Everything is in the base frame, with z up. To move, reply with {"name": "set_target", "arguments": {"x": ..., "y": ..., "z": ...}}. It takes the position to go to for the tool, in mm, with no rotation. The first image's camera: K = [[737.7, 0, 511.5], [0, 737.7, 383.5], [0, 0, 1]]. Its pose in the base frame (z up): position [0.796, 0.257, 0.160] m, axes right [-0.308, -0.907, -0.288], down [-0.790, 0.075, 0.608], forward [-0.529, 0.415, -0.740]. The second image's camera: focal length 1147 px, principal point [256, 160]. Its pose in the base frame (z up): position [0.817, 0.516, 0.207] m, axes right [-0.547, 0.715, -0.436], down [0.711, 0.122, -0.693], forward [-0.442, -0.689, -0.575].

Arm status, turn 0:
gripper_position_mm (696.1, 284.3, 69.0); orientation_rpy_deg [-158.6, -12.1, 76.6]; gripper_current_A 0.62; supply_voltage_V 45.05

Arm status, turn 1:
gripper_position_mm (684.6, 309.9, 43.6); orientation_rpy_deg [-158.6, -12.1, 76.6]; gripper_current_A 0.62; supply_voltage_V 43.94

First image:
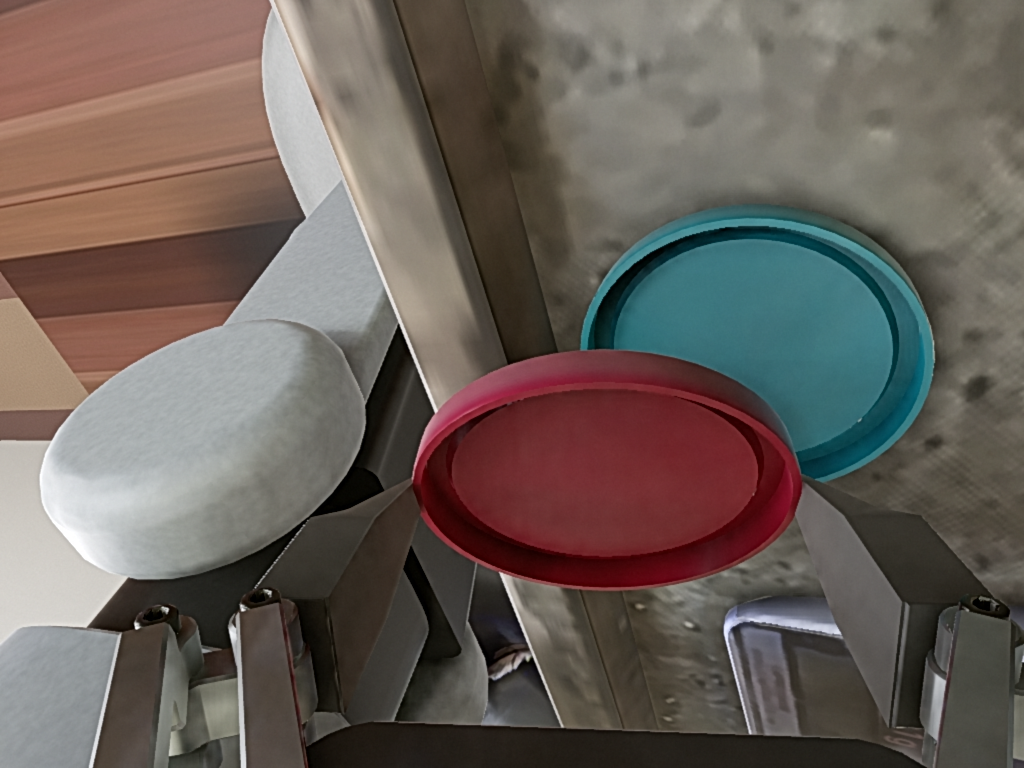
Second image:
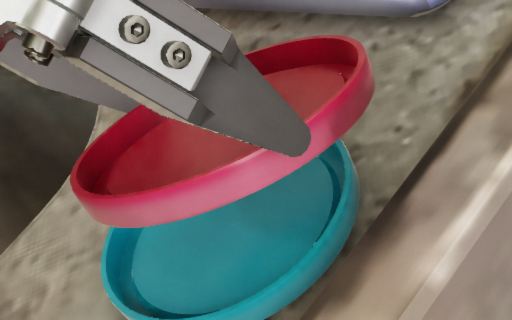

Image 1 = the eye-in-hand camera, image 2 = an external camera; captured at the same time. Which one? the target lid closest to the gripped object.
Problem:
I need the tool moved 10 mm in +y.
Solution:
{"name": "set_target", "arguments": {"x": 684.6, "y": 319.9, "z": 43.6}}

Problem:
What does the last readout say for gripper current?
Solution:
0.62 A

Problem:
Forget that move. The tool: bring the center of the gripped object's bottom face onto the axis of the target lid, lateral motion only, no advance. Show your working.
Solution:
Now at (684.6, 309.9, 43.6)
Move by (-2.2, -28.2, 0.0)
x: 684.6 - 2.2 = 682.4
y: 309.9 - 28.2 = 281.7
z: 43.6 + 0.0 = 43.6
=> {"name": "set_target", "arguments": {"x": 682.4, "y": 281.7, "z": 43.6}}

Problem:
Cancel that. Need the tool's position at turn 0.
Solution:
(696.1, 284.3, 69.0)
